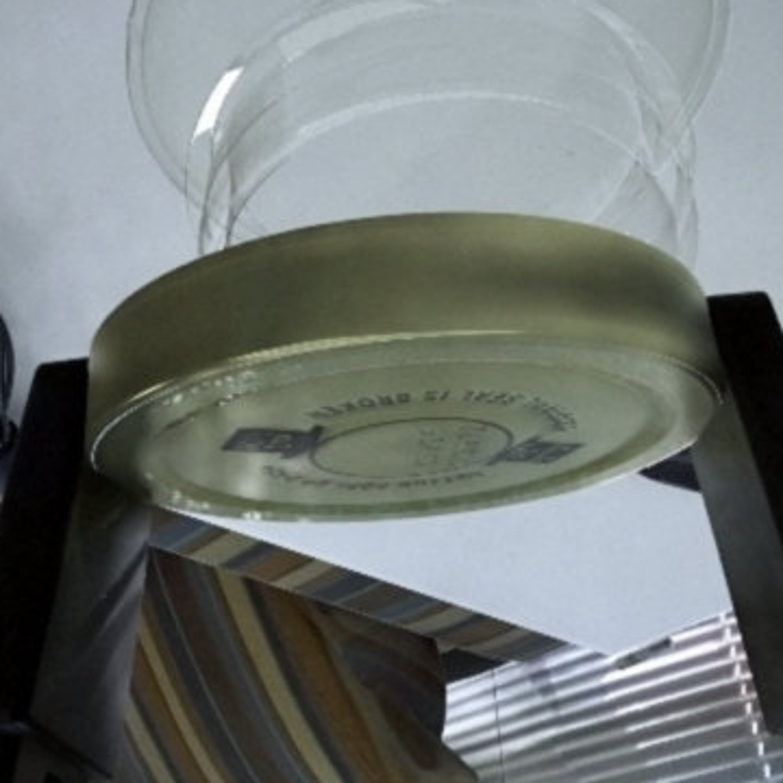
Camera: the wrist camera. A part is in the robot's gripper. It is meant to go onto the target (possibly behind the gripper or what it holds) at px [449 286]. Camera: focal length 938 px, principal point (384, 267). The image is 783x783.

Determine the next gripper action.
Swing the part's rear end 15 deg closer to the camera, pivoting on its leading end. Shift the part 6.4 mm right. Then slide it straight on.
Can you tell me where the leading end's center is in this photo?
(399, 360)
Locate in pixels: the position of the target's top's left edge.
(202, 309)
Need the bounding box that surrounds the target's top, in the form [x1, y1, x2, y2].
[197, 85, 701, 422]
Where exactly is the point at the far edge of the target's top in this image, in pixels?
(456, 422)
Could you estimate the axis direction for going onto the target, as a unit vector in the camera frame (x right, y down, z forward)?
[-0.04, -0.74, 0.67]
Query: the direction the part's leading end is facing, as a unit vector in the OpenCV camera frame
[-0.08, -0.89, 0.45]
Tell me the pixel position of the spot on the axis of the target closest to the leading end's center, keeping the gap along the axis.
(457, 356)
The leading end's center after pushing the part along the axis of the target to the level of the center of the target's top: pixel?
(395, 290)
